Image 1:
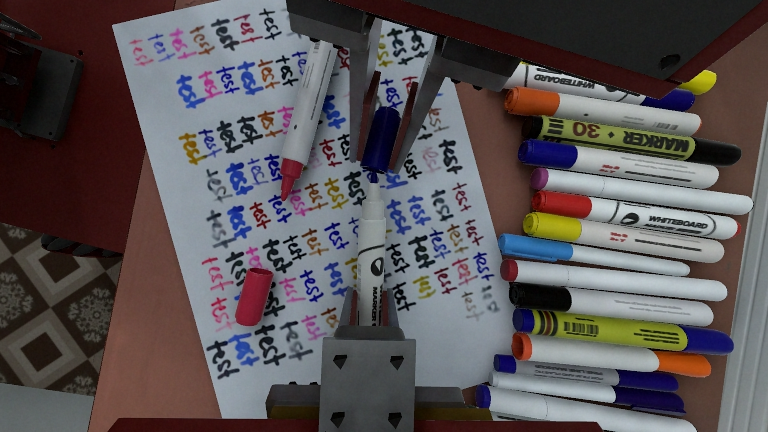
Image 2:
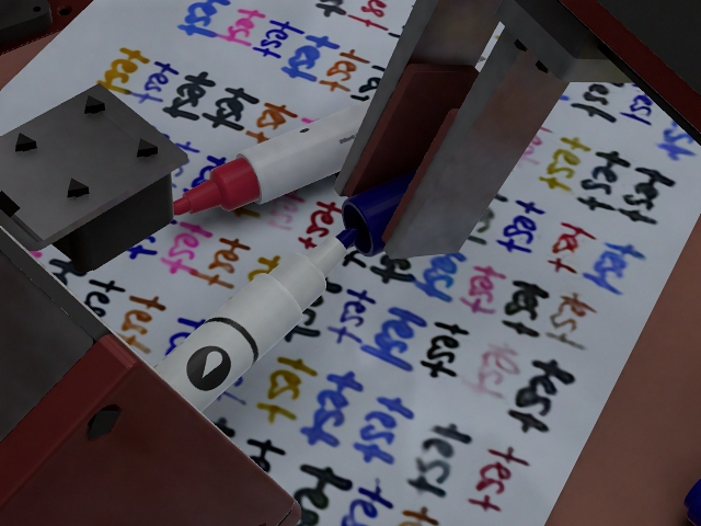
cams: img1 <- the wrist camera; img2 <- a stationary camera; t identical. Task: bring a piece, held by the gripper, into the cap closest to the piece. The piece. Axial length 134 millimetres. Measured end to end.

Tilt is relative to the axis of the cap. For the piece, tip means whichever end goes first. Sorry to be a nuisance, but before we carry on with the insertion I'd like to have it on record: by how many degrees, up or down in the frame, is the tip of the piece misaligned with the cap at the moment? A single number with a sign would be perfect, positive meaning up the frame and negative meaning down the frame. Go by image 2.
+17°

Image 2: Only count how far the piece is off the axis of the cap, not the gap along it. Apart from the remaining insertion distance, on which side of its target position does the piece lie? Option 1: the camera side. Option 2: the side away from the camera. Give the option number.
1

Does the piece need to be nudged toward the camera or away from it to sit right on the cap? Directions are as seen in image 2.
Away from it

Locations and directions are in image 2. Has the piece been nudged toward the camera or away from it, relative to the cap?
Toward it
